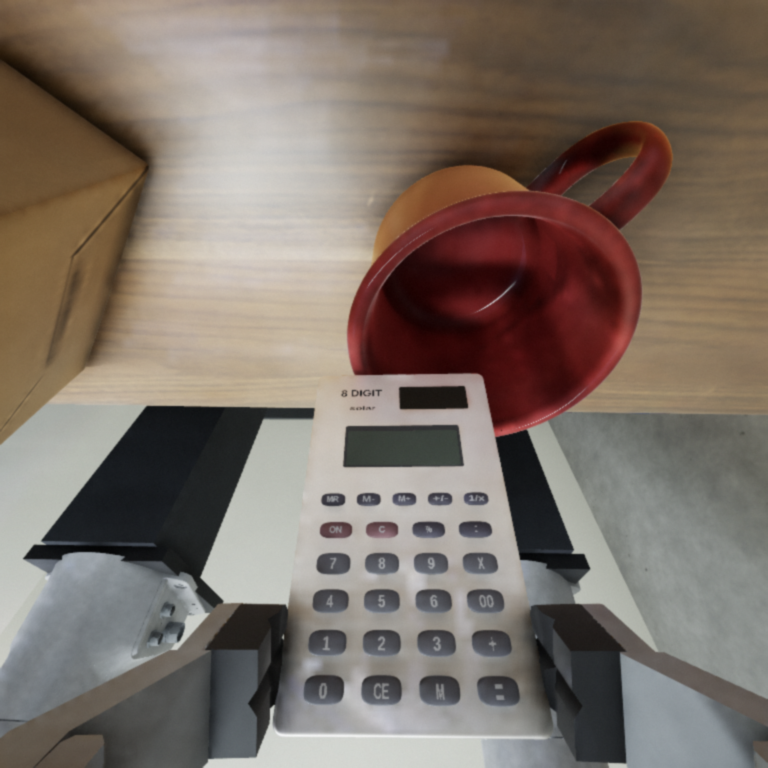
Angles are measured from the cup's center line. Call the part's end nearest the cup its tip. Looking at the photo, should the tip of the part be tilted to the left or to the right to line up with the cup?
To the left.
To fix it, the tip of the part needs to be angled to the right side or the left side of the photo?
It needs to be angled to the left side.
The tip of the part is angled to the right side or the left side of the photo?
It is angled to the right side.
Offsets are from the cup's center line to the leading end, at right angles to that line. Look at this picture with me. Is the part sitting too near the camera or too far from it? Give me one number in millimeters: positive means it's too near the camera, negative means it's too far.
-4.0 mm
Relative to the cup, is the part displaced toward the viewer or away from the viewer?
Away from the viewer
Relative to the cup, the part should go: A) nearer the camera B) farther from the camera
A
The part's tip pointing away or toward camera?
toward
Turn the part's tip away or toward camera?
away
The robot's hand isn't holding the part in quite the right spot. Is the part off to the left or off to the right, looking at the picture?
It's off to the left.
